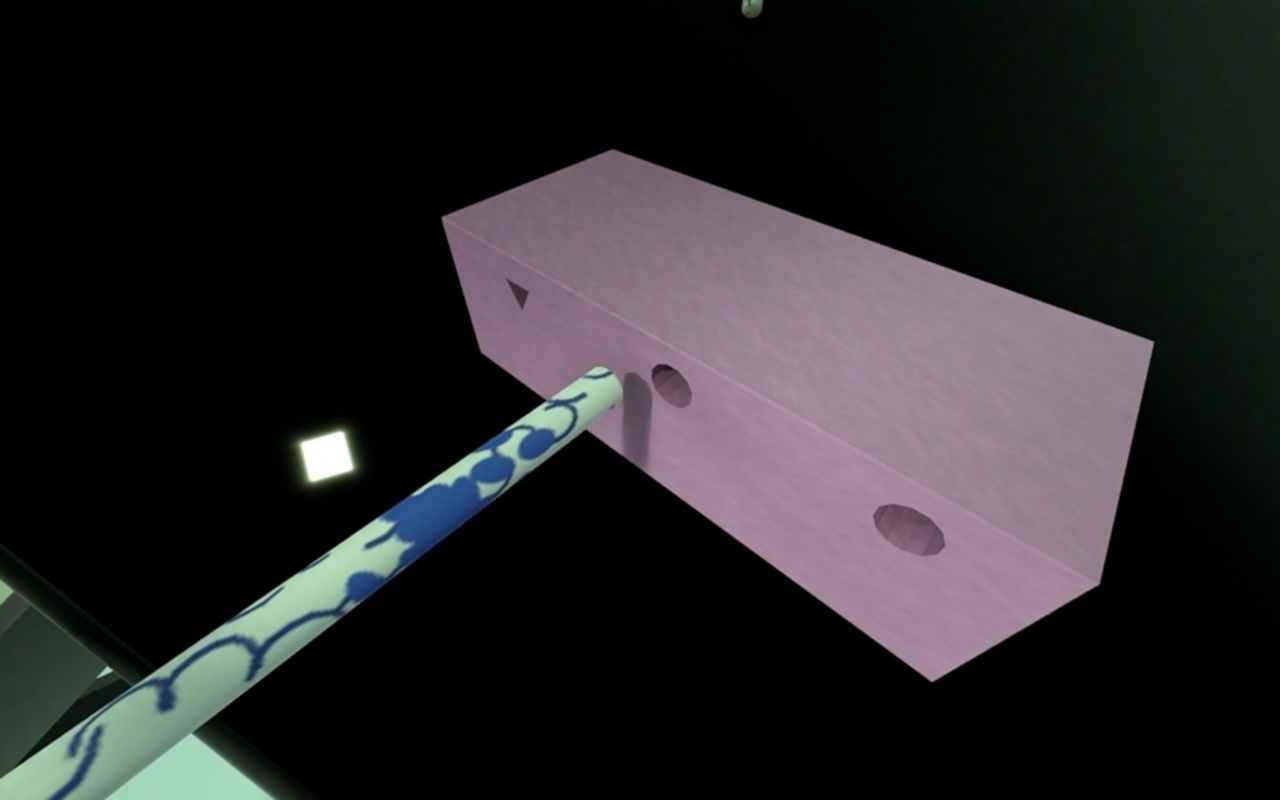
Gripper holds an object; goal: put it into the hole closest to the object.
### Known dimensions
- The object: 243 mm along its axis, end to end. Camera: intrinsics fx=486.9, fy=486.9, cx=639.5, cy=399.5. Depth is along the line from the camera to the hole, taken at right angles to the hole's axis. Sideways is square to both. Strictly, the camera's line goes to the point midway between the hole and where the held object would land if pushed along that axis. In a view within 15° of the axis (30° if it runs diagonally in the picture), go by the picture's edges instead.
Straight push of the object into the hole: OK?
Not yet. Shift the object 6.8 mm down in the image and 3.3 mm toward the camera. Then guide it straight in.

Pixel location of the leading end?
(611, 382)

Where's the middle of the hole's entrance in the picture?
(671, 386)

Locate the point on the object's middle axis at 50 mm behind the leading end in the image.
(306, 605)

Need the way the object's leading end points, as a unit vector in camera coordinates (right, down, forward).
[0.68, -0.53, 0.51]

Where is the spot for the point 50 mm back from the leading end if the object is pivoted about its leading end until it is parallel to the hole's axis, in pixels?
(309, 611)

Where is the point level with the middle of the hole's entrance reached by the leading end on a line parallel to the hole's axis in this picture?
(638, 362)
